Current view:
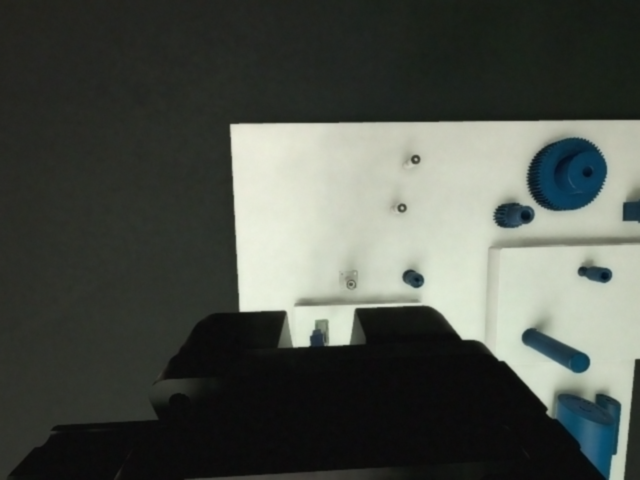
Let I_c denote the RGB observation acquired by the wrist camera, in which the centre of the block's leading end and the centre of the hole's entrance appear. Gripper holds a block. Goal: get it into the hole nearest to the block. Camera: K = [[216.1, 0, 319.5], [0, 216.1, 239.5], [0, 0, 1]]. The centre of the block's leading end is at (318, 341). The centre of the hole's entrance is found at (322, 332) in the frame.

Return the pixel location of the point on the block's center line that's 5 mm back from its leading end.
(318, 344)

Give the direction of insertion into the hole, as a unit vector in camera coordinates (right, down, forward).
[-0.03, -0.08, 1.00]

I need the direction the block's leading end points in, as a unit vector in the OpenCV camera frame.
[-0.02, -0.06, 1.00]

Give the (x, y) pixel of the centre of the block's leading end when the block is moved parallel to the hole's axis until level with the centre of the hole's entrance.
(317, 323)

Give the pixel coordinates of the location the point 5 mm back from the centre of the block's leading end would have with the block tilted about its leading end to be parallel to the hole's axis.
(318, 344)

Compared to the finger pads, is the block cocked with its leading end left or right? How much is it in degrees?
Can't tell exactly from this view: probably between 24.0° left and 4.0° right. I'd look again from closer, or from another side.

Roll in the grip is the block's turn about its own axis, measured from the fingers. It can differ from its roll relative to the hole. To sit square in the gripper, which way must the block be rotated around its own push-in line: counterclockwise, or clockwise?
It must be rotated clockwise, by 8.4 degrees.

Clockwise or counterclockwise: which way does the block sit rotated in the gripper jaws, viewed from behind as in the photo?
Counterclockwise

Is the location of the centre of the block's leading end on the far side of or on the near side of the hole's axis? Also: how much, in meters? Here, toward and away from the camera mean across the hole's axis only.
0.0089 m to the near side

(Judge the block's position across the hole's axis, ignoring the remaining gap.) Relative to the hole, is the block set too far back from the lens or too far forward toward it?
Too far forward toward the lens, 8.9 mm.

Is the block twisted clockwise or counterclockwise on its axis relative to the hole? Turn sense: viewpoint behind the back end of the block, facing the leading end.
Counterclockwise

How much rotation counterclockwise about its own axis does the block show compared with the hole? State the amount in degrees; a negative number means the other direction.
+8.8
